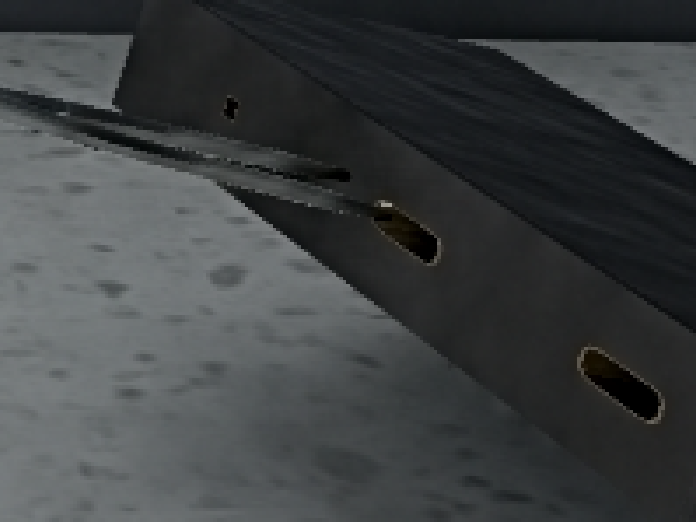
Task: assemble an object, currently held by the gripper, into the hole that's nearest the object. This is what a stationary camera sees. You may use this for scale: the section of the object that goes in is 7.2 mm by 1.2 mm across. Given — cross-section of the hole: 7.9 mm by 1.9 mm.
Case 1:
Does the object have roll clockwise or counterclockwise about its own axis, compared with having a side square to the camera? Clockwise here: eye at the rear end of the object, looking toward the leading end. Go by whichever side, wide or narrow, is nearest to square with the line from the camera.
Clockwise
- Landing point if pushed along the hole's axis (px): (393, 200)
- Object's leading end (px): (367, 195)
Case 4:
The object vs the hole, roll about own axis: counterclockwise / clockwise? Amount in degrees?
Clockwise, 6 deg
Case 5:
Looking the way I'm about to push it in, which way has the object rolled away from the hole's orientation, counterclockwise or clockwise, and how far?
Clockwise, 6°.
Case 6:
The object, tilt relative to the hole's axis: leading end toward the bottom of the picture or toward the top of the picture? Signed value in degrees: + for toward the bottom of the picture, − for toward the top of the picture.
3
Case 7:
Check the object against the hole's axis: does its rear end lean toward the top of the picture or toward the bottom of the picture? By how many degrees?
Up, 3 deg
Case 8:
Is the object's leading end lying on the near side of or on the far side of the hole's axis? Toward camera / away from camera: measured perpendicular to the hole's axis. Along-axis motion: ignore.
Far side
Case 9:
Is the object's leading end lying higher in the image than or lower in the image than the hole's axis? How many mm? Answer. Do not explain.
Higher, 1.9 mm
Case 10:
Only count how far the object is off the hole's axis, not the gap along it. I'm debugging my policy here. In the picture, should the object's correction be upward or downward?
Downward
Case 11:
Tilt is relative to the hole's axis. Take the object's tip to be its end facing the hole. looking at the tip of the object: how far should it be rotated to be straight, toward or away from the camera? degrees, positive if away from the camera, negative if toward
-2°
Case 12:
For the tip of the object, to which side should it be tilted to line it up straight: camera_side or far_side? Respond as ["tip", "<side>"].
["tip", "camera_side"]
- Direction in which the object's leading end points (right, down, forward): [0.80, 0.27, 0.54]
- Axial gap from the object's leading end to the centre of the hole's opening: 2.2 mm
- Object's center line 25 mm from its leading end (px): (59, 118)
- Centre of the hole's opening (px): (405, 232)
